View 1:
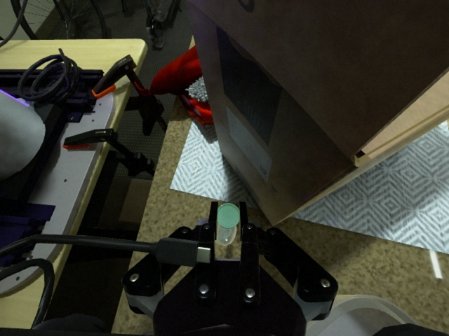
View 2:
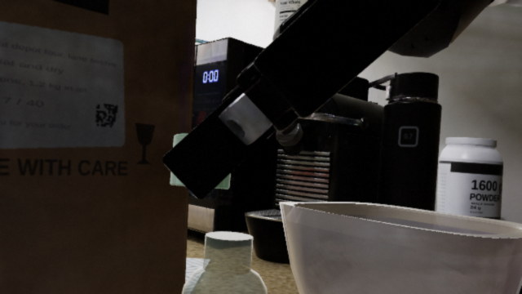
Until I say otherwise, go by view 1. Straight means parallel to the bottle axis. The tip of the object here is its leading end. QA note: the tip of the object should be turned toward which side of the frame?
Right
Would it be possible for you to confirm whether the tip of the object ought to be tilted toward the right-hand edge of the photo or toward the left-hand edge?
It ought to be tilted toward the right-hand edge.
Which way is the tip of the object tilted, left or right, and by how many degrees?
Left, 4.4 degrees
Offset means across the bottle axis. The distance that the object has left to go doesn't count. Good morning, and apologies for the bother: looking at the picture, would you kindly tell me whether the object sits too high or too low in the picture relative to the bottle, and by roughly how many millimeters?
Too high, by 12.3 mm
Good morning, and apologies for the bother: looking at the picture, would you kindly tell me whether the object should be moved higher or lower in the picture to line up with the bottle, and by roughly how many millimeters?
Lower, by 12.3 mm
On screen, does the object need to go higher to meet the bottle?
No
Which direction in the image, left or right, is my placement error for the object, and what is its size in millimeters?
Right, 8.4 mm
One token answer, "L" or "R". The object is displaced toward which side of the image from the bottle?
R
